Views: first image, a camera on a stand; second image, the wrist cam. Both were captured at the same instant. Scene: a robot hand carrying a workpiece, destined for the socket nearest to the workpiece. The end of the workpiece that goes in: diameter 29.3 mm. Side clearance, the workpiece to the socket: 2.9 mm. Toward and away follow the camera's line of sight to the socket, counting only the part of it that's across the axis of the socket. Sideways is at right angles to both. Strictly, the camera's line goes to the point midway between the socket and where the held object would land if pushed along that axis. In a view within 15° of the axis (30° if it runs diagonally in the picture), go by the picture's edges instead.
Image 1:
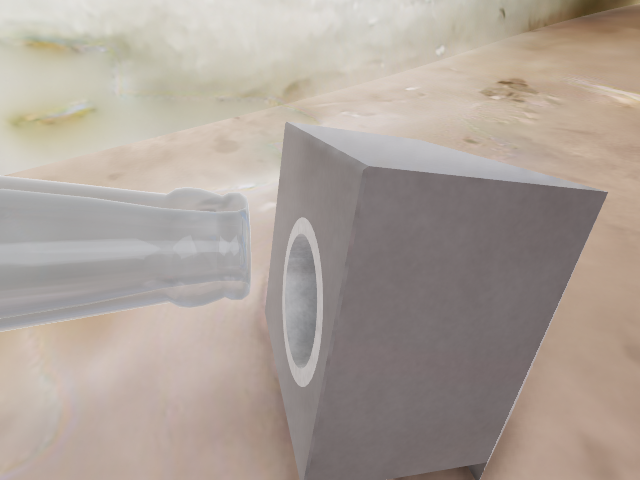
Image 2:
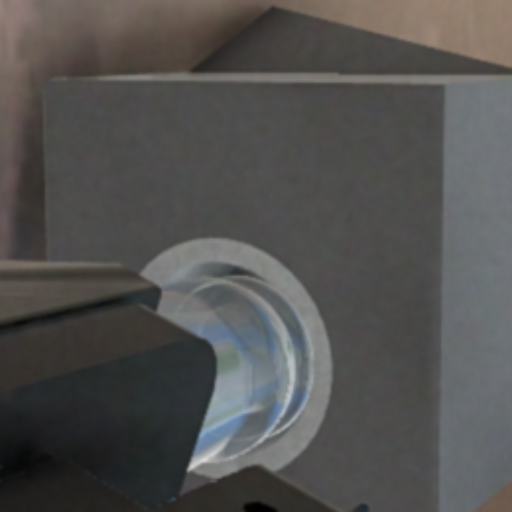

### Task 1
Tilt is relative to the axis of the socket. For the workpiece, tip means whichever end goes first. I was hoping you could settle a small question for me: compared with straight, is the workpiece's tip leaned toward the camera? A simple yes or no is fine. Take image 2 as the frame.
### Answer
Yes
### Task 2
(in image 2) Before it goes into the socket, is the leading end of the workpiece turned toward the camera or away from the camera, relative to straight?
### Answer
toward
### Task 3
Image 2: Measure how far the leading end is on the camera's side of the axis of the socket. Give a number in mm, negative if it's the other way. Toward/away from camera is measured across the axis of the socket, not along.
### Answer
13.8
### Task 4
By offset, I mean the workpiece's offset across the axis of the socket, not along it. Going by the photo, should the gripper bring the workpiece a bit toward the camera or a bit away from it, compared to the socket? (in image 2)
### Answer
A bit away from the camera, 13.8 mm.
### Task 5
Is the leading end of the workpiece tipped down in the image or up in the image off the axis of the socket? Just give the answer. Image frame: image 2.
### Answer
down
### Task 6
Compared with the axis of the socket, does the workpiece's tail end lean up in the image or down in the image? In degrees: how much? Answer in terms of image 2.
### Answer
up, 3°
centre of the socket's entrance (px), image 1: (298, 299)
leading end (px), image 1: (248, 245)
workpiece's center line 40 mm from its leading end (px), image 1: (70, 251)
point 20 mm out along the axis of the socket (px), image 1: (220, 299)
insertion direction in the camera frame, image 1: [0.96, 0.04, 0.29]
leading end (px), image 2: (249, 355)
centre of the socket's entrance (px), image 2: (219, 360)
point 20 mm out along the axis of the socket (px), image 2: (161, 383)
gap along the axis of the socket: 13.7 mm
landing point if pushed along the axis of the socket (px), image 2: (285, 341)
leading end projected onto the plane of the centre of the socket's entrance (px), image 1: (301, 247)
